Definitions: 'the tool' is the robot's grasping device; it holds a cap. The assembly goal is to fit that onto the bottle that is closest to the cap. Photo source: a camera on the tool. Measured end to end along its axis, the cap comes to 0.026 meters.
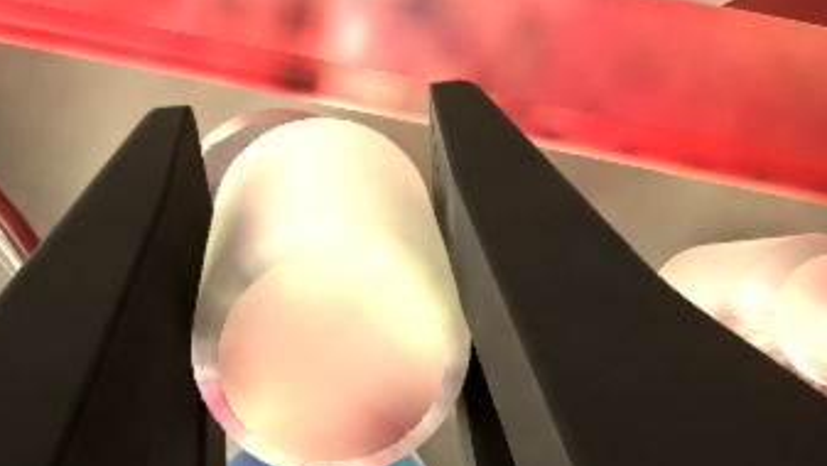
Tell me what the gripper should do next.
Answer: Tilt the cap's top 21° up in the image, pivoting on its lower end. Shift the cap 4.5 mm left and 2.0 mm up in the image. Then slide it straight on.

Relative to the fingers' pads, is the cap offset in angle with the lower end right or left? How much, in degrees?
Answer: Left, 1°
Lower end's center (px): (321, 218)
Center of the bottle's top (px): (266, 196)
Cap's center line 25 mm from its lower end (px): (331, 352)
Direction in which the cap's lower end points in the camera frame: [-0.02, -0.25, 0.97]
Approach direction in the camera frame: [0.00, 0.12, 0.99]
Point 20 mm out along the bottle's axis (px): (253, 177)
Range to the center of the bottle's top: 11.2 cm

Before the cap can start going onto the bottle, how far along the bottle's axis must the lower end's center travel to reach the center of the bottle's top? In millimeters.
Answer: Can't tell exactly when looking along the axis: probably 0 to 9 mm. A look from the side would help.
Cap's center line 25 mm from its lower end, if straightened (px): (320, 197)
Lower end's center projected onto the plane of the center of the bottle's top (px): (322, 221)
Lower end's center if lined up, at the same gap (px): (263, 192)
